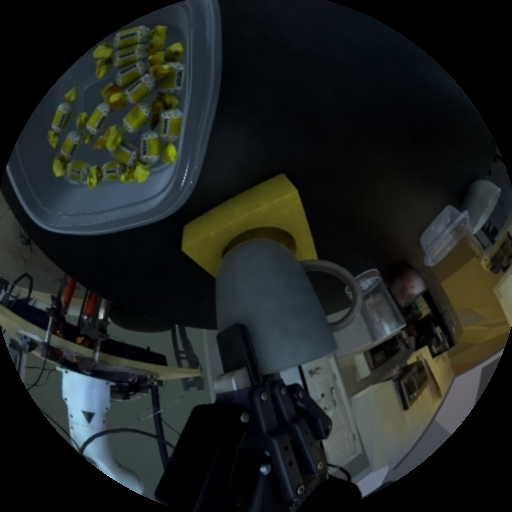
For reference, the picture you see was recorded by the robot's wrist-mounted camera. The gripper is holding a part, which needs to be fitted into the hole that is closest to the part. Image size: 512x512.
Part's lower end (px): [254, 261]
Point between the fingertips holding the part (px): [236, 330]
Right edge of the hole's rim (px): [297, 246]
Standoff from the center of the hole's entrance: 0.44 cm
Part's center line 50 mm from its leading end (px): [266, 306]
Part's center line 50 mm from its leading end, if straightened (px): [265, 305]
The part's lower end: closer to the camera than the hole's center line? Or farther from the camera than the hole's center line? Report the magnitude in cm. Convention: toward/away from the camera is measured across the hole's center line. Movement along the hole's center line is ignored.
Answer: Closer, 0.17 cm
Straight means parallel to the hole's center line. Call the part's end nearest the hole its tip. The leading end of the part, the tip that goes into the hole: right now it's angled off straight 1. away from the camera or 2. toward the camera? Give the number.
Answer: 2
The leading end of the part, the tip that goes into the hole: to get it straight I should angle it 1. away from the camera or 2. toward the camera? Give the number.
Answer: 1
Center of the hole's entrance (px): [260, 257]
